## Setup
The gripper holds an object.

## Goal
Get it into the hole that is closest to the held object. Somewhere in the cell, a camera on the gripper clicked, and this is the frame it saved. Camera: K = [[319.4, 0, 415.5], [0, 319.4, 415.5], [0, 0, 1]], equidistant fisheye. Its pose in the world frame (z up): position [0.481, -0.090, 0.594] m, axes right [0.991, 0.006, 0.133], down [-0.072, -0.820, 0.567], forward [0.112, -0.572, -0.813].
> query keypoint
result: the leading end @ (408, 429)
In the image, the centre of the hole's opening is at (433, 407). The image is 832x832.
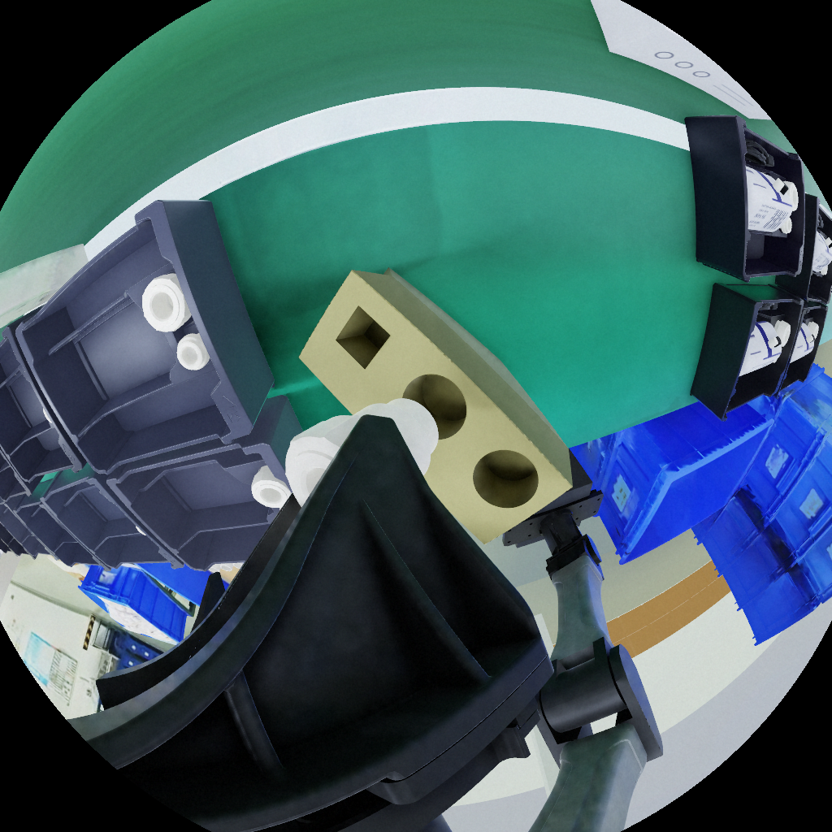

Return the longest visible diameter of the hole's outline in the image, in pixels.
69 px
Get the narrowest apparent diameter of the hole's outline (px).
61 px
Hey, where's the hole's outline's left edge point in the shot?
(401, 404)
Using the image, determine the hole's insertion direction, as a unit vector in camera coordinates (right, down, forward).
[0.38, -0.31, 0.87]
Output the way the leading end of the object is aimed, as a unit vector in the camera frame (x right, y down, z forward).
[0.45, -0.37, 0.81]
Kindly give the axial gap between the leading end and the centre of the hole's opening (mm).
38.6 mm
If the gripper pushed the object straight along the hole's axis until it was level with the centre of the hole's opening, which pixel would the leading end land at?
(435, 405)
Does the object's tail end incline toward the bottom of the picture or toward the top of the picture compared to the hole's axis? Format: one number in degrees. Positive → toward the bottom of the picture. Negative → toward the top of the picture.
5
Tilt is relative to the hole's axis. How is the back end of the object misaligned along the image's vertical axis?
Tilted down
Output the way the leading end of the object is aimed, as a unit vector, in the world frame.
[0.56, -0.16, -0.81]
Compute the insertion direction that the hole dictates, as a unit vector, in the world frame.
[0.49, -0.24, -0.84]
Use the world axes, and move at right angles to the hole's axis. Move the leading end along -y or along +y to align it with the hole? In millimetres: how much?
-y, 2.0 mm
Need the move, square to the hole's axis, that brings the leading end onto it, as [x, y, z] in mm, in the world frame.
[-1.5, -2.0, -0.3]
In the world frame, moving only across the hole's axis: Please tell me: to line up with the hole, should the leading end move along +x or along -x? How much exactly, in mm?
-x, 1.5 mm
